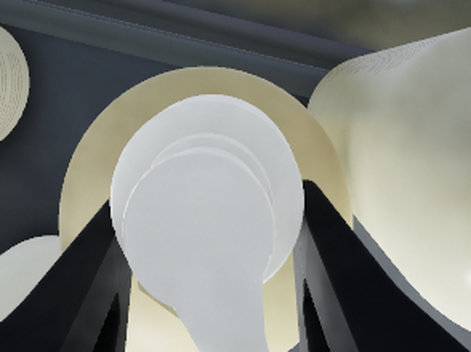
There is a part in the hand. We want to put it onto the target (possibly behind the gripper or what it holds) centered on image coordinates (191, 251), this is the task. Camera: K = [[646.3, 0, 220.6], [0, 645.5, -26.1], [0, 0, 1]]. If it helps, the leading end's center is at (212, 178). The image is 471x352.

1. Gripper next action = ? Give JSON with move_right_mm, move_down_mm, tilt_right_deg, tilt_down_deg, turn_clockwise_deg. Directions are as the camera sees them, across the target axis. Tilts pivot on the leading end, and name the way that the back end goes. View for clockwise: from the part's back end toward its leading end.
{"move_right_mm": -4.5, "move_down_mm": 14.8, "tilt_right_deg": -1, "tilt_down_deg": -1, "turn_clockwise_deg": 0}

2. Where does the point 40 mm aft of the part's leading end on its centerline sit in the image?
(197, 232)

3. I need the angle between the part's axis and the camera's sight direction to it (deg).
9 degrees

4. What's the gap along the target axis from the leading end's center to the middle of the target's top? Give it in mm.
Can't tell exactly when looking along the axis: probably 8 to 23 mm. A side view would help.

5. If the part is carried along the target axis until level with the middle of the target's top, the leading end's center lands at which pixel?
(215, 171)
